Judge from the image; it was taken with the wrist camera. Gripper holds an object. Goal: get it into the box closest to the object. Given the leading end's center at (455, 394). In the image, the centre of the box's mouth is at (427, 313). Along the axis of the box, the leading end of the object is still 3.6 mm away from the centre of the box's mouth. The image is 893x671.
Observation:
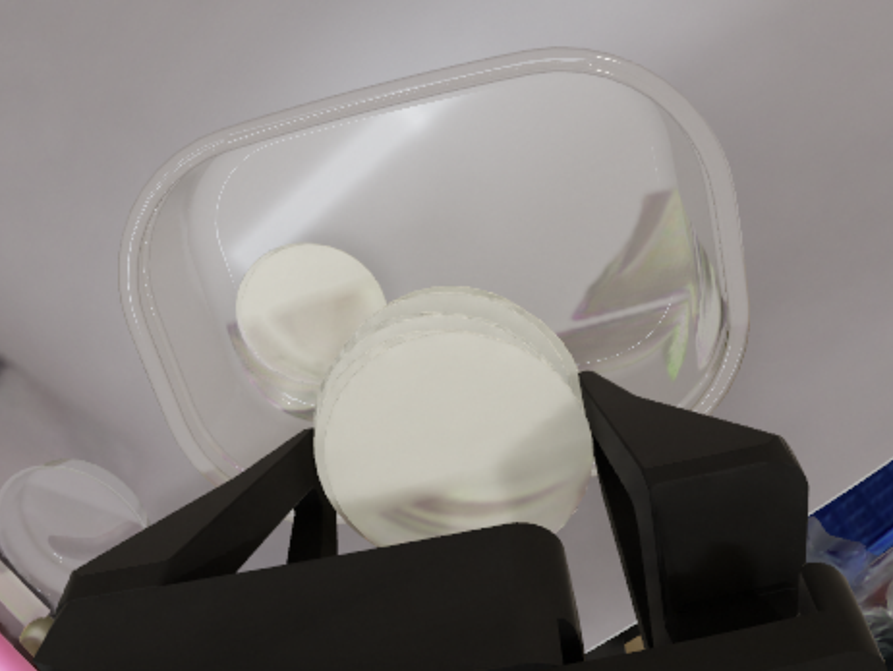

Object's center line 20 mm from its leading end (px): (452, 433)
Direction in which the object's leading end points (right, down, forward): [-0.02, -0.46, 0.89]
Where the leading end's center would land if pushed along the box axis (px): (455, 387)
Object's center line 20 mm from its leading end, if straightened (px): (451, 439)
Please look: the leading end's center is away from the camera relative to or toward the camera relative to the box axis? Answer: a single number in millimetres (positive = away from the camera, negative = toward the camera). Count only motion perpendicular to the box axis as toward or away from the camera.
17.2
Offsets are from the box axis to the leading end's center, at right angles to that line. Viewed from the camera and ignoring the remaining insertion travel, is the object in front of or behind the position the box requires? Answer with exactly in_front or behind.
behind
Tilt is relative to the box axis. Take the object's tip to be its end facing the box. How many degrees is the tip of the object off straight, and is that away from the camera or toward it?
4°, away from the camera
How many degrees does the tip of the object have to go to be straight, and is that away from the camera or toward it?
4°, toward the camera
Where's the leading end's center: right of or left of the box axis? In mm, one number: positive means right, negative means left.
8.2
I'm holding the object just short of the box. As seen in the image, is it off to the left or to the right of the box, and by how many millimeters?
To the right, 8.2 mm
